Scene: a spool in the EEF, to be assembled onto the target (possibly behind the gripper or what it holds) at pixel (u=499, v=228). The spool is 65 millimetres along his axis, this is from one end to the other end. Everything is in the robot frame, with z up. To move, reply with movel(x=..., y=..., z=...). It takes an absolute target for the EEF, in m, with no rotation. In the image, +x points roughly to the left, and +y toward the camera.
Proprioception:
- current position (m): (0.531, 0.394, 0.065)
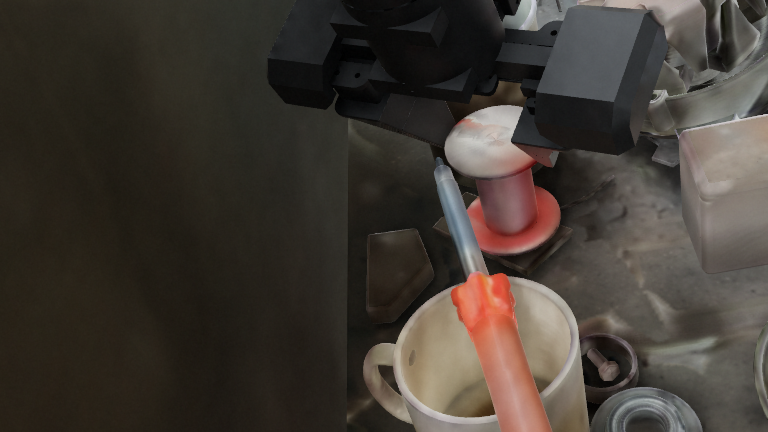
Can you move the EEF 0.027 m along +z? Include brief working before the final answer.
Now at (0.531, 0.394, 0.065)
Move by (0.000, 0.000, 0.027)
x: 0.531 + 0.000 = 0.531
y: 0.394 + 0.000 = 0.394
z: 0.065 + 0.027 = 0.092
So: movel(x=0.531, y=0.394, z=0.092)
